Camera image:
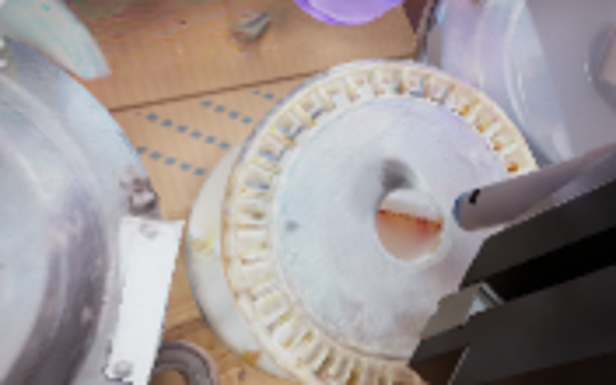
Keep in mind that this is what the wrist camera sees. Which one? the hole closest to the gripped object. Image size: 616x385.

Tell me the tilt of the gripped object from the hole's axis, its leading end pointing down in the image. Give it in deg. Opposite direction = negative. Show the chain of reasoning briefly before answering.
Leading end at (470, 212)
30 mm back along its center line: (518, 199)
If it were straight, that would be at (519, 200)
The difference has a component of 1.3 px up in the image
At about 3.33 px/mm, that's 1.3 / 3.33 = 0.4 mm
Its back end leans asin(0.4 / 30) = 1° that way, so its leading end points down in the image
Answer: +1

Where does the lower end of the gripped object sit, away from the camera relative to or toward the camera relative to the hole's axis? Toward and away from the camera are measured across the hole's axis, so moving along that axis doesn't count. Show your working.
Leading end at (470, 212), hole at (411, 224)
Gap along the axis ≈ 31.6 mm
Pushed straight in, it lands at (429, 221)
Its miss has a component of 18.5 px away from the camera
Scale that way ≈ 2.48 px/mm
Offset = 18.5 / 2.48 = 7.5 mm
Answer: Away

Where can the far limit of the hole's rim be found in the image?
(443, 216)

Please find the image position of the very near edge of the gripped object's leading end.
(452, 216)

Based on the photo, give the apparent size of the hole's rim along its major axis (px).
75 px

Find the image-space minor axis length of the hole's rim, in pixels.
69 px

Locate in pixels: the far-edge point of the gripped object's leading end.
(488, 207)

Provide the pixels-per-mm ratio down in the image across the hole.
2.7
